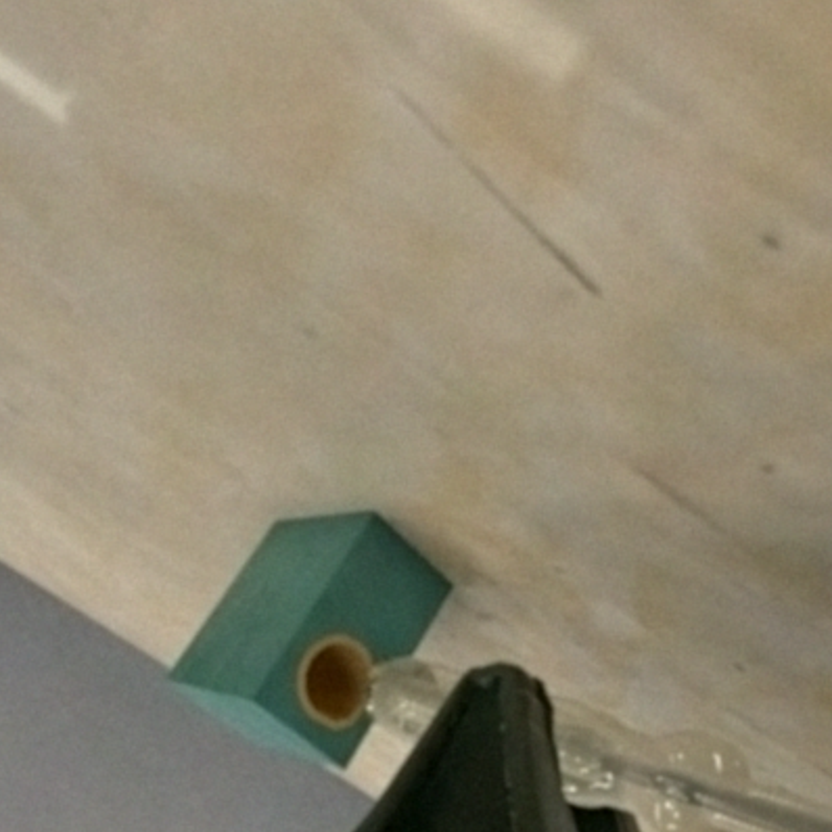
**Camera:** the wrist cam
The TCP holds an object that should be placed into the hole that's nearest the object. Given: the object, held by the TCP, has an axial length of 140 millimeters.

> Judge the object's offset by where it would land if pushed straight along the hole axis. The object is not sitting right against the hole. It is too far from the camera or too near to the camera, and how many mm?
Too near to the camera, by 6.4 mm.
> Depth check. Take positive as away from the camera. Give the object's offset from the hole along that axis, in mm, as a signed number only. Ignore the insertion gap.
-6.4
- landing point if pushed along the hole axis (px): (311, 677)
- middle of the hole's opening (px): (337, 682)
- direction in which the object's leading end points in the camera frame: [-0.53, -0.04, 0.85]
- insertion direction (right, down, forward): [-0.58, 0.02, 0.82]
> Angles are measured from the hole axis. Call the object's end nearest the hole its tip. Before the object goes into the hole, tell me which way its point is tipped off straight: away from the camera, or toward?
Away
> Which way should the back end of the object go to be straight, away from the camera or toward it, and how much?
Away from the camera, 3 degrees.
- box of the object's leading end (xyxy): [359, 656, 418, 725]
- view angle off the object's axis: 32°
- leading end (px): (389, 691)
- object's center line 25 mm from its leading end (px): (468, 717)
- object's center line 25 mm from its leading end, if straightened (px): (476, 706)
